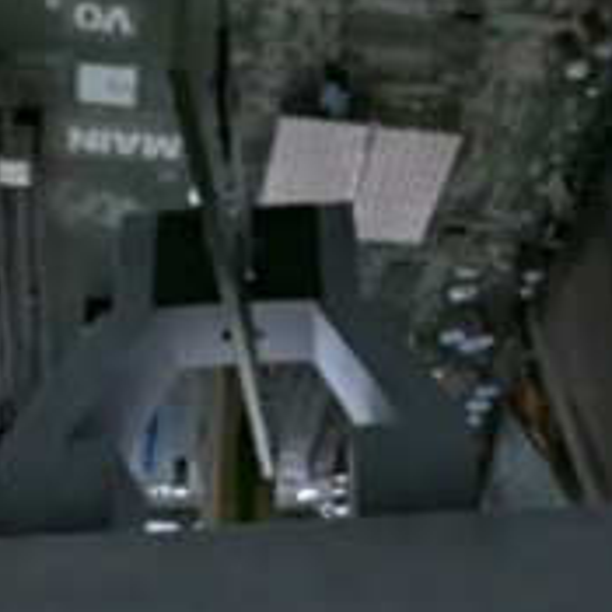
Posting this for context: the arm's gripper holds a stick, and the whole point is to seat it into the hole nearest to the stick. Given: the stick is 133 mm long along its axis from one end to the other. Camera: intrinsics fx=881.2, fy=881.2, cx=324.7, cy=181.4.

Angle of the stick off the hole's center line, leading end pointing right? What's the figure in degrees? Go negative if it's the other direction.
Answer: +8

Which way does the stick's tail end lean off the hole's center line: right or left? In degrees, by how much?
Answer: Left, 8°

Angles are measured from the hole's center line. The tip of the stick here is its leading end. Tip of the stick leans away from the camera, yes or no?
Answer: Yes

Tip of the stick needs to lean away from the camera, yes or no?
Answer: No

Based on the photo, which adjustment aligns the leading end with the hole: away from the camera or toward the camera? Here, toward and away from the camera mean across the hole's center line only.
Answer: Away

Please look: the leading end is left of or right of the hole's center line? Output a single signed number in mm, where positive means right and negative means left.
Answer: +1

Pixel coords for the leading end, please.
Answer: [269, 405]

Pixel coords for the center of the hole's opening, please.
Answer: [247, 468]

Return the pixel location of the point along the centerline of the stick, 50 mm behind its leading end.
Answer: [252, 311]

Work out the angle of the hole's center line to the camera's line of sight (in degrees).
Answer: 29°

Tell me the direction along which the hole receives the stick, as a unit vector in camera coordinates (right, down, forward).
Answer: [-0.20, 0.71, 0.67]

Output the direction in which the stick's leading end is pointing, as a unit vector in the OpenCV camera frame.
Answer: [0.01, 0.53, 0.85]

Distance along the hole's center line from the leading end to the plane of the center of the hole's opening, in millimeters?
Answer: 33 mm

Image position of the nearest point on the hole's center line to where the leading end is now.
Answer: [268, 394]

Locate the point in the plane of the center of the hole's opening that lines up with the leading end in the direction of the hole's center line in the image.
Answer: [248, 479]
